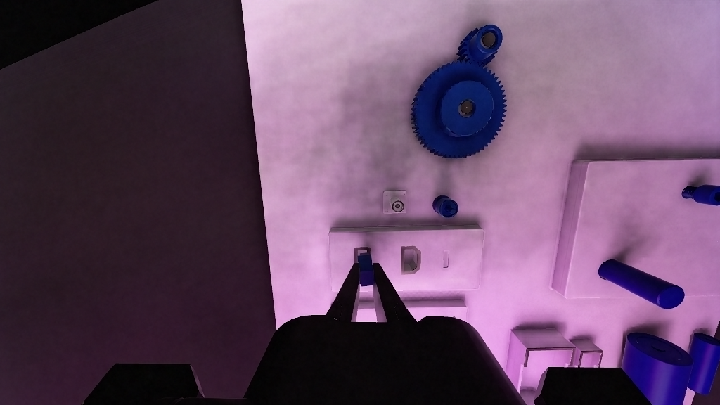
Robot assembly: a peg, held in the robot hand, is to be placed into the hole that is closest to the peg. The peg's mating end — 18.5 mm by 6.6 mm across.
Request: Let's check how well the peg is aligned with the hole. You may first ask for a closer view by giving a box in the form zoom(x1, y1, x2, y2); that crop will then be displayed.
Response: zoom(300, 220, 400, 320)
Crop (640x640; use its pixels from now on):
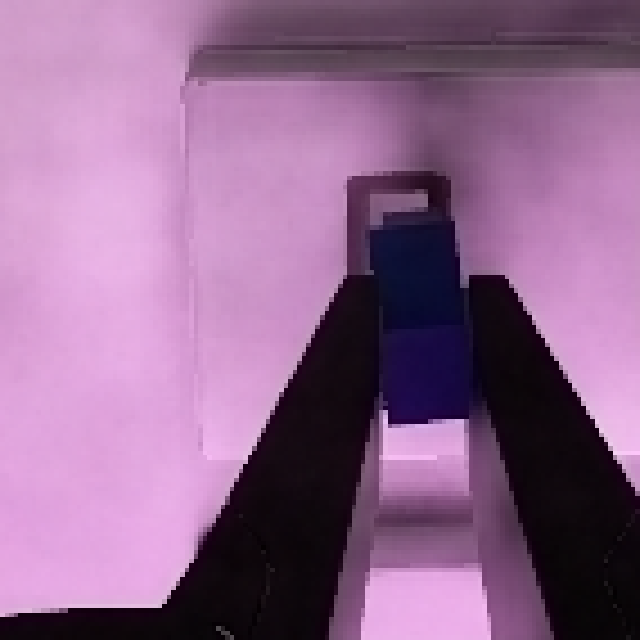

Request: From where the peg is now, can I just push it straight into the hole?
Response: Not yet. Swing the peg's back end 7 degrees away from the camera, pivoting on its leading end. Roll it 6 degrees clockwise, as seen from its back end. Shift the peg 2.2 mm left. Then guide it straight in.

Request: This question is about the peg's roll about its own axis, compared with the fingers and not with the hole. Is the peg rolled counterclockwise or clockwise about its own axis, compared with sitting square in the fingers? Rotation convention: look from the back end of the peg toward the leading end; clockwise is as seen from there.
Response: Counterclockwise
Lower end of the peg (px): (419, 287)
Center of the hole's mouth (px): (399, 267)
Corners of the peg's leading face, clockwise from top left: (381, 213), (438, 206), (456, 360), (400, 367)
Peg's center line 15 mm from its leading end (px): (423, 335)
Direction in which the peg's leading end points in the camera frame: [-0.01, -0.08, 1.00]
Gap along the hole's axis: 5.7 mm
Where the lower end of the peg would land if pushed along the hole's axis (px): (417, 264)
